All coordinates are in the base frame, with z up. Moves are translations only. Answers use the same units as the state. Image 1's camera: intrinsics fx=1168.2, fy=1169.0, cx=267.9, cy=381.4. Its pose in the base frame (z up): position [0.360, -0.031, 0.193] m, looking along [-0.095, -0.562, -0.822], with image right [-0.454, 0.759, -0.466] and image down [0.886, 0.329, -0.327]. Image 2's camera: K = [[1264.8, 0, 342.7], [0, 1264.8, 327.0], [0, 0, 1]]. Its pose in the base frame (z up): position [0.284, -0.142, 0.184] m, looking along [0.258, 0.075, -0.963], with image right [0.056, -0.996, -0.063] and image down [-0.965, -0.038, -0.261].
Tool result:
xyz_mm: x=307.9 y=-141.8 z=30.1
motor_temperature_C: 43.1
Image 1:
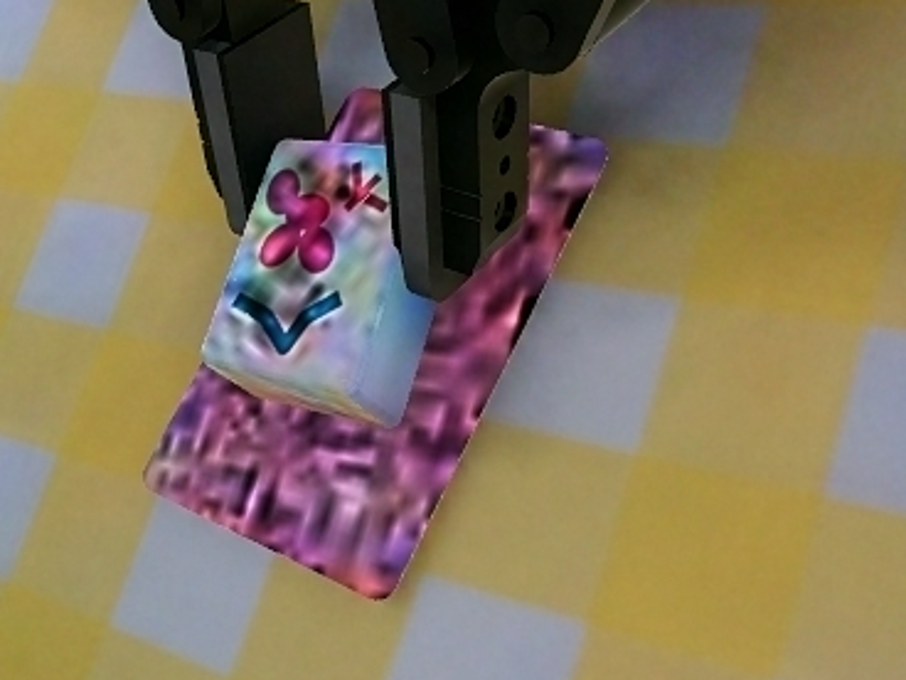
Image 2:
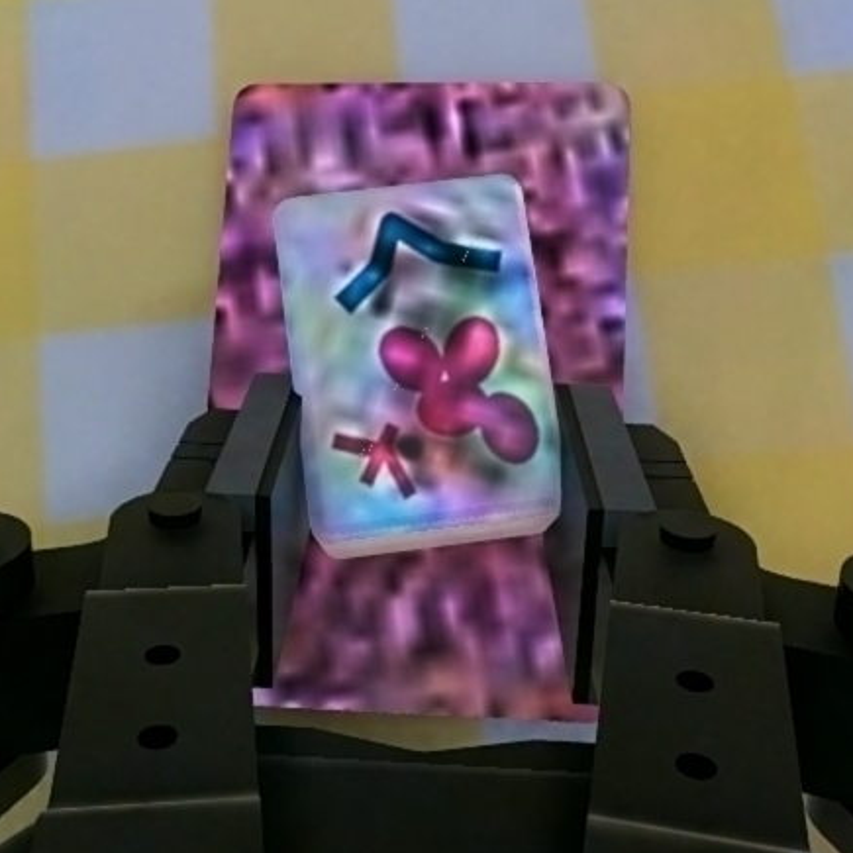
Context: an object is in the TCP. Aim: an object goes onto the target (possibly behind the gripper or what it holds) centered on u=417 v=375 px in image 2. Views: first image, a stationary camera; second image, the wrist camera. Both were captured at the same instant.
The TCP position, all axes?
x=307.9 y=-141.8 z=30.1
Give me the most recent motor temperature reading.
43.1 C
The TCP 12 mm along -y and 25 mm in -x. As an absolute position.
x=282.9 y=-153.8 z=30.1
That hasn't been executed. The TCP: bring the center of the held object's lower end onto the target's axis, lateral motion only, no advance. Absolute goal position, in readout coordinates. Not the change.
x=310.3 y=-141.9 z=30.1
